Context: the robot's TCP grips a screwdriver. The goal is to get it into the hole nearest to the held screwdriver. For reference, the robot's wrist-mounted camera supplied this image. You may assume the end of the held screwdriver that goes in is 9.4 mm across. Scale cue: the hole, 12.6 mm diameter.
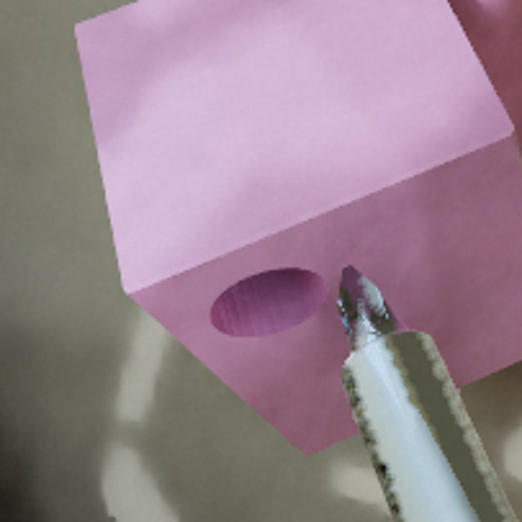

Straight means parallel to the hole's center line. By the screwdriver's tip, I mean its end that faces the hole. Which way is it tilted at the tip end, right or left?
left
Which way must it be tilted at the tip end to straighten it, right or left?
right
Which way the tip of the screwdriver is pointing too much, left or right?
It points too much to the left.
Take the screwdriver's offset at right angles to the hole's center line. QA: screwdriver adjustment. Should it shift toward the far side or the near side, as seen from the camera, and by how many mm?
Far side, 8 mm
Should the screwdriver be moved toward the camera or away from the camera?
away from the camera
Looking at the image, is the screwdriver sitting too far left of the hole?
No
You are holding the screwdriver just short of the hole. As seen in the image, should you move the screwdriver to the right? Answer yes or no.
No
